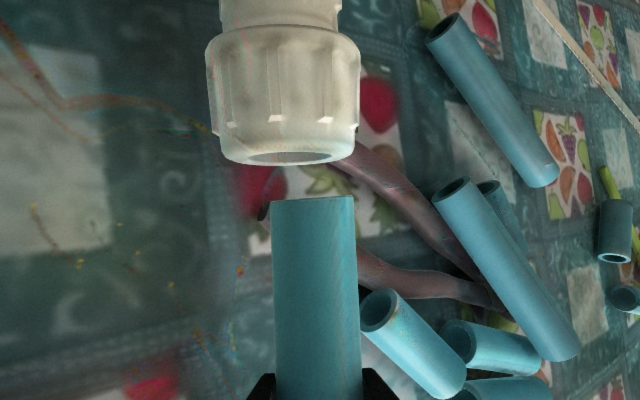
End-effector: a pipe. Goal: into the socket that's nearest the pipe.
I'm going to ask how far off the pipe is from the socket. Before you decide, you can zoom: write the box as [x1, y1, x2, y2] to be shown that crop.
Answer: [80, 10, 470, 400]
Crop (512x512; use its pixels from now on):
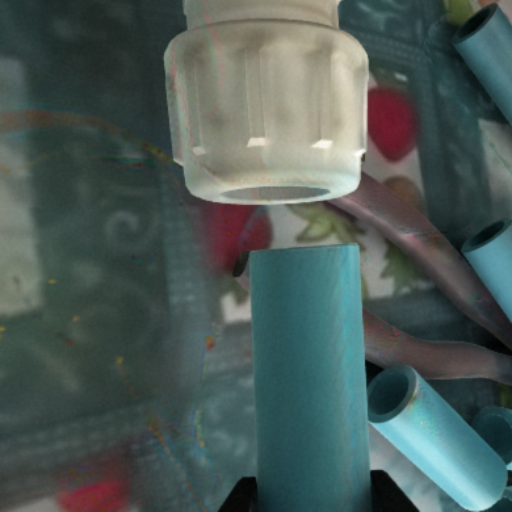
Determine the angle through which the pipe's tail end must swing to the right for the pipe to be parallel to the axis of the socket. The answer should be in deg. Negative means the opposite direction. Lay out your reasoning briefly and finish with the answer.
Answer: Leading end at [303, 244]
30 mm back along its center line: [310, 404]
If it were straight, that would be at [310, 403]
The difference has a component of 0.1 px to the left
At about 5.31 px/mm, that's 0.1 / 5.31 = 0.0 mm
Its tail end leans asin(0.0 / 30) = 0° that way
So: 0
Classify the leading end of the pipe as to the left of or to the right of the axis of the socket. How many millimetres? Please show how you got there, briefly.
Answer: Leading end at [303, 244], socket at [275, 194]
Gap along the axis ≈ 10.9 mm
Pushed straight in, it lands at [301, 188]
Its miss has a component of 26.5 px to the right
Scale that way ≈ 5.05 px/mm
Offset = 26.5 / 5.05 = 5.2 mm
So: Right, 5.2 mm
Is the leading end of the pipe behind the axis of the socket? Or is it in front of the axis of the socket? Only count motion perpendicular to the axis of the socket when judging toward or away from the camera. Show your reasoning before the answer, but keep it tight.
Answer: Leading end at [303, 244], socket at [275, 194]
Gap along the axis ≈ 10.9 mm
Pushed straight in, it lands at [301, 188]
Its miss has a component of 5.5 px toward the viewer
Scale that way ≈ 0.75 px/mm
Offset = 5.5 / 0.75 = 7.3 mm
So: In front
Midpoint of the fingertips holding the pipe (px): [313, 498]
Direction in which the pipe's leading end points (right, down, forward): [-0.04, -1.00, 0.05]
